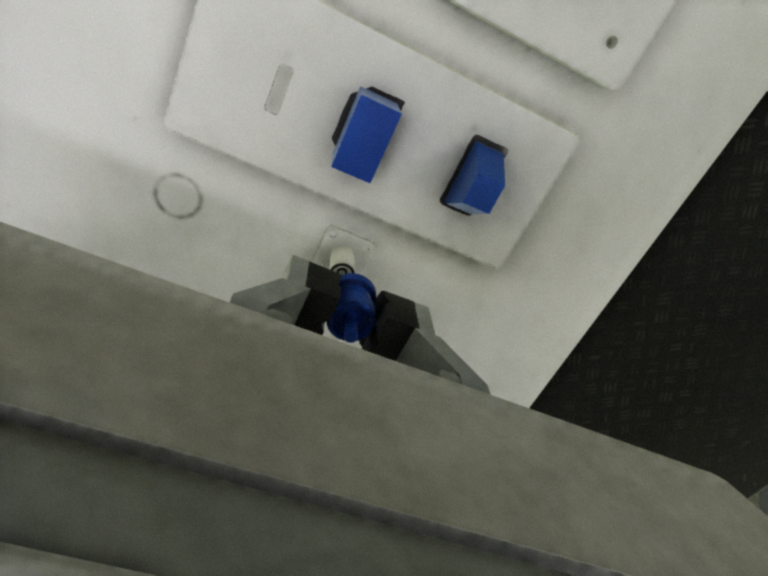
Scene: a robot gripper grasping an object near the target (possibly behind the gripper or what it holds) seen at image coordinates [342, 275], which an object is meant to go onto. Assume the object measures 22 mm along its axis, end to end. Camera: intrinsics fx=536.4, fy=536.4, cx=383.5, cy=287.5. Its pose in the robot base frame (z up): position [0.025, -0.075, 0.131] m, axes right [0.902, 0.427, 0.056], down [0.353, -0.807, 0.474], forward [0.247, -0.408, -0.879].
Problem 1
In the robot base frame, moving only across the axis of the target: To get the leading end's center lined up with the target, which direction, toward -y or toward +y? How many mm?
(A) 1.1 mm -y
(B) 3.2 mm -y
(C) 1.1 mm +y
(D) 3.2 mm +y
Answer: B
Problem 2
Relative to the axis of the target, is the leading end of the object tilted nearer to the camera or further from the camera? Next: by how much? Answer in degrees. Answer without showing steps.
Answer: nearer, 2°
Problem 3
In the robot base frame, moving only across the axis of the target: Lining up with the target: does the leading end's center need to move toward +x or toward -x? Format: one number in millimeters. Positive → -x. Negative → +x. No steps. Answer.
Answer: 1.9
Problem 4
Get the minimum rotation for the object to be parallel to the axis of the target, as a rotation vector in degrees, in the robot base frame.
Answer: [-2, 0, 0]
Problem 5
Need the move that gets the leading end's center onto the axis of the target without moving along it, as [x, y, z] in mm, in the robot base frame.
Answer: [-1.9, -3.2, 0.0]
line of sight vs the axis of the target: 27°
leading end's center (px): (351, 293)
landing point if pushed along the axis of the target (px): (351, 269)
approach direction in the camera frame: [-0.06, -0.47, 0.88]
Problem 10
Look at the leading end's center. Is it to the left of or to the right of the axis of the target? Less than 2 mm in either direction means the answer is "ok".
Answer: right
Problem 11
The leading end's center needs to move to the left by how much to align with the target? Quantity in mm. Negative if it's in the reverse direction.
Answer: 3.0
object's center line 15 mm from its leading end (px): (351, 322)
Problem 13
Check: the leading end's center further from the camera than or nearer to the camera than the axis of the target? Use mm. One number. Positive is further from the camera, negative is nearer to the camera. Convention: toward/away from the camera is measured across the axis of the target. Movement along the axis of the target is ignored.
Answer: -2.2
